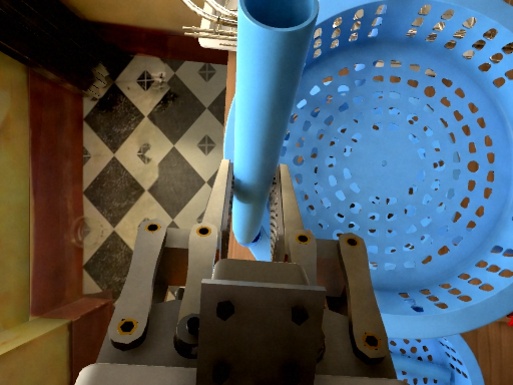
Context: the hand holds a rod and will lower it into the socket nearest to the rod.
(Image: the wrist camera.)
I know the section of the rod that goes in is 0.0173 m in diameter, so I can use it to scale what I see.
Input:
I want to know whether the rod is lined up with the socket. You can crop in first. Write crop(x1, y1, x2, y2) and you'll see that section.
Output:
crop(180, 190, 290, 300)
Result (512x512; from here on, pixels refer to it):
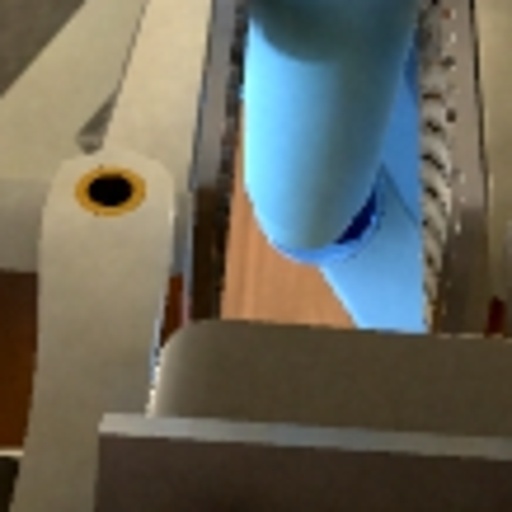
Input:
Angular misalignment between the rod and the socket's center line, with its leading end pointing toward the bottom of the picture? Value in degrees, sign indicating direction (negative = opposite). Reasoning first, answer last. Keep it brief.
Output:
Leading end at [304, 203]
50 mm back along its center line: [319, 104]
If it were straight, that would be at [263, 222]
The difference has a component of 117.7 px toward the top of the picture
At about 6.96 px/mm, that's 117.7 / 6.96 = 16.9 mm
Its tail end leans asin(16.9 / 50) = 20° that way, so its leading end points toward the bottom of the picture
So: 20
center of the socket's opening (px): [320, 200]
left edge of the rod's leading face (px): [254, 201]
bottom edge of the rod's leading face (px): [305, 252]
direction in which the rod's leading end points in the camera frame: [-0.07, 0.39, 0.92]
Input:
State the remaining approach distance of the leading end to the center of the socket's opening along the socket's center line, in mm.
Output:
Can't tell exactly from nearly end-on: roughly 0 to 19 mm. A look from the side would settle it.
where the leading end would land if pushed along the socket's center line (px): [307, 201]
